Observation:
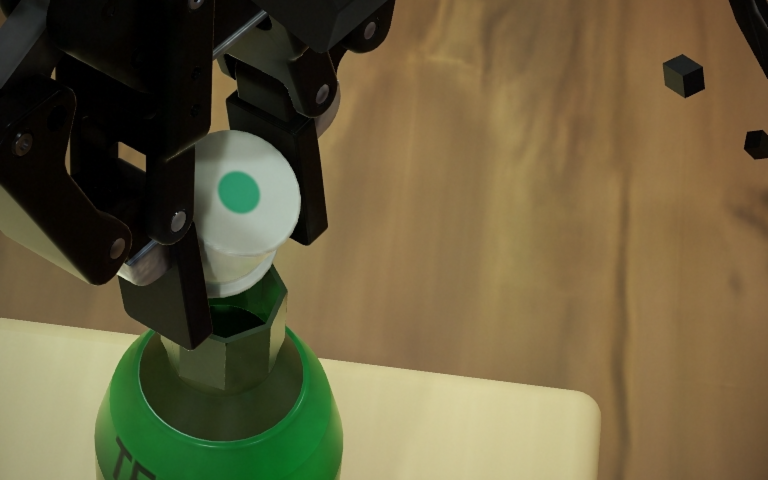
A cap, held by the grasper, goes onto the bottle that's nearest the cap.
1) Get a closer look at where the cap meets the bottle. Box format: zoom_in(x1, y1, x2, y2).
zoom_in(40, 100, 350, 410)
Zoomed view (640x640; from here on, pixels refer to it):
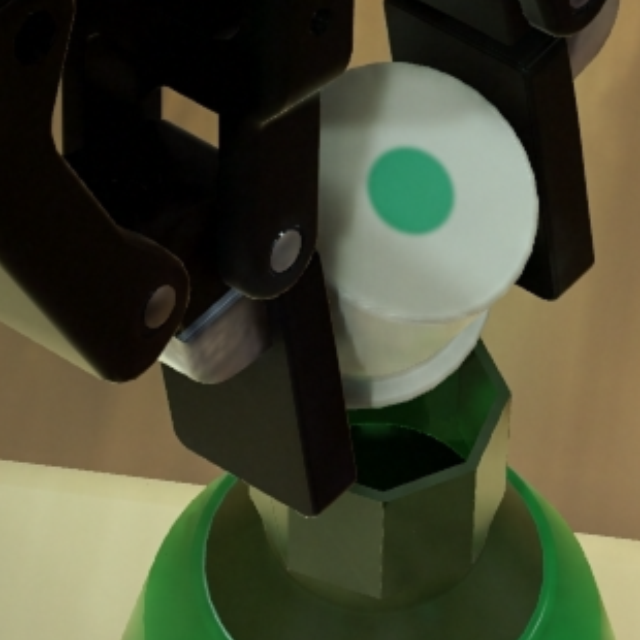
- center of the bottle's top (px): (380, 394)
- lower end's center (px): (338, 256)
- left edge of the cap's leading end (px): (182, 235)
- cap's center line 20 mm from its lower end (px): (399, 201)
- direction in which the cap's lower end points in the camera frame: [-0.39, 0.29, 0.87]
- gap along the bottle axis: 12 mm
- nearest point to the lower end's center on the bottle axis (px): (382, 330)
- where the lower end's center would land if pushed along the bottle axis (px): (337, 320)
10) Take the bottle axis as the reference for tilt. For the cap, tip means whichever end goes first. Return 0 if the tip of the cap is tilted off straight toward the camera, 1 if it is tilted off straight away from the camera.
1
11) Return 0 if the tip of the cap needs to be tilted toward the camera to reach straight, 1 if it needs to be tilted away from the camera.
0
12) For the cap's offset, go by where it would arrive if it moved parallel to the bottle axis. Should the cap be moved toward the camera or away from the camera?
toward the camera
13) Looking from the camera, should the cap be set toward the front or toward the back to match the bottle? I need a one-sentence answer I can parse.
It should be set toward the front.
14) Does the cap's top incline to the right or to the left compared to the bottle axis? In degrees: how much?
right, 19°
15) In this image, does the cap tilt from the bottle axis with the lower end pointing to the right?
no
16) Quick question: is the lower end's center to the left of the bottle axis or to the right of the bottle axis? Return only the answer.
left
